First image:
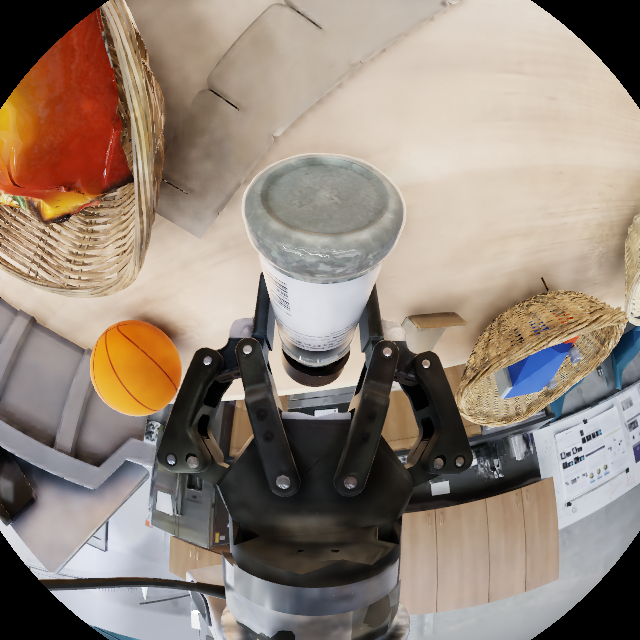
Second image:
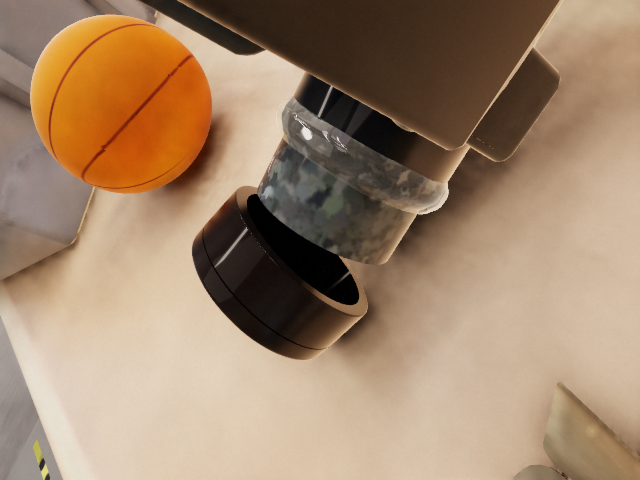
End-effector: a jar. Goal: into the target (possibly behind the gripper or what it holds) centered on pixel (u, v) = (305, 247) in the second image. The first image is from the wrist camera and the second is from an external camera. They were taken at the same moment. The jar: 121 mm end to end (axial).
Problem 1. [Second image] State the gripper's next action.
Swing the jar's rear end 14° to the right and 5° away from the viewer, pivoting on its leading end. Shift the jar 1.4 mm to the right and 1.4 mm toward the viewer. Then guide it straight in.
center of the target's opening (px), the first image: (316, 344)
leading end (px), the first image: (315, 337)
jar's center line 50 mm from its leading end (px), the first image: (317, 303)
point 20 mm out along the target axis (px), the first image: (320, 328)
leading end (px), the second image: (324, 220)
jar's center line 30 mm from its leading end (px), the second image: (379, 124)
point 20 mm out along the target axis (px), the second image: (355, 197)
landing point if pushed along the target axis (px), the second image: (303, 242)
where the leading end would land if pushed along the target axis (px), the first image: (313, 344)
